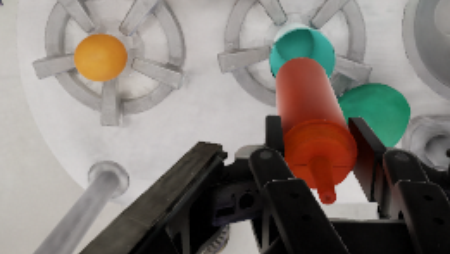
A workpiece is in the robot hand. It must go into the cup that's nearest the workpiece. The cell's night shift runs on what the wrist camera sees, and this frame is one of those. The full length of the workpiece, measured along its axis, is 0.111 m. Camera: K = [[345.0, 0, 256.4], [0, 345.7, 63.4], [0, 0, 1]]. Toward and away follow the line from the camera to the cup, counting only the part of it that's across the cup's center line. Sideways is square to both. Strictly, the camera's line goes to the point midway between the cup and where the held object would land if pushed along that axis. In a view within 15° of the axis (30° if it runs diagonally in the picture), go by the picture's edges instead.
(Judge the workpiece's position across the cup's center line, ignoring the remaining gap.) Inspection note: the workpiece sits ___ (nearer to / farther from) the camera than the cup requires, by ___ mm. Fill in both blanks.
Farther from, 7 mm
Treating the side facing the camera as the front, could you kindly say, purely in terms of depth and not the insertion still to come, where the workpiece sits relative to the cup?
Behind it
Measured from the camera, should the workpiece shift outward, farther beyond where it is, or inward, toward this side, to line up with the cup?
Inward
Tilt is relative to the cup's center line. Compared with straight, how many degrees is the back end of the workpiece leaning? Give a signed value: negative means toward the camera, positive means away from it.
+5°
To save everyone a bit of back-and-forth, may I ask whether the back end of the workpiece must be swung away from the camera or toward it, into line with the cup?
Toward
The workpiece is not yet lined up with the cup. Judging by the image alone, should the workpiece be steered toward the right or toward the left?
Toward the right
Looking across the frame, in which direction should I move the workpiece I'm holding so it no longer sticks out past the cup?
To the right.
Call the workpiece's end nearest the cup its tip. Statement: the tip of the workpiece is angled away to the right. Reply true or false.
true
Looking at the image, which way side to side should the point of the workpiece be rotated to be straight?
Left
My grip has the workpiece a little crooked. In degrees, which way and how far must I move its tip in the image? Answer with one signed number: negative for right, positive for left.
3°
